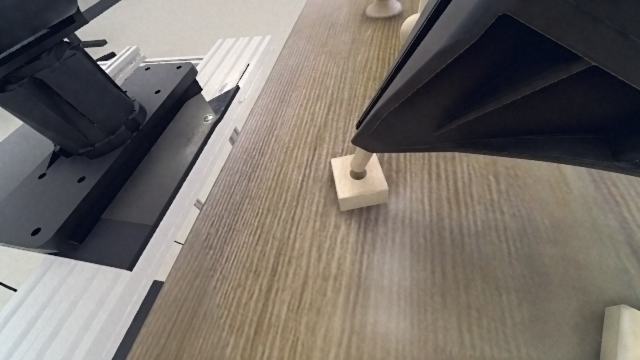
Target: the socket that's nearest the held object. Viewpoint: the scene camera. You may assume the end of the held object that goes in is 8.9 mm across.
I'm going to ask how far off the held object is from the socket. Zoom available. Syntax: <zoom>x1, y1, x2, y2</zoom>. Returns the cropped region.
<zoom>300, 130, 400, 230</zoom>
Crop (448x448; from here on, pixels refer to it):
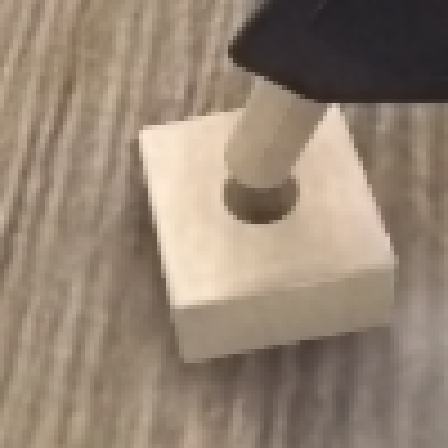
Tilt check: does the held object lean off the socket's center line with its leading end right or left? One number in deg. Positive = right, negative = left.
-19
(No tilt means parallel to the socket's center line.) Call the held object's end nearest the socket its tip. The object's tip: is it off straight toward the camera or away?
Away, by 5°.
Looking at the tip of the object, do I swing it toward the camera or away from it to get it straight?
Toward
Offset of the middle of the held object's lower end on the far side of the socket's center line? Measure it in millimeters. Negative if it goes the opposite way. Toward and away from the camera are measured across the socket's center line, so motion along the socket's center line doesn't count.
0.2
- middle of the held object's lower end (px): (255, 162)
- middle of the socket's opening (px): (260, 191)
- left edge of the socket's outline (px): (223, 193)
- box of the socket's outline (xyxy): [223, 162, 298, 221]
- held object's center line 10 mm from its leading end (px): (280, 117)
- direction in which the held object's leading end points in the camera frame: [-0.17, 0.49, 0.86]
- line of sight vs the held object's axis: 37°
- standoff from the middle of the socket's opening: 6.1 mm
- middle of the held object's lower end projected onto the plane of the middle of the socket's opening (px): (257, 190)
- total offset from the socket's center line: 0.4 mm
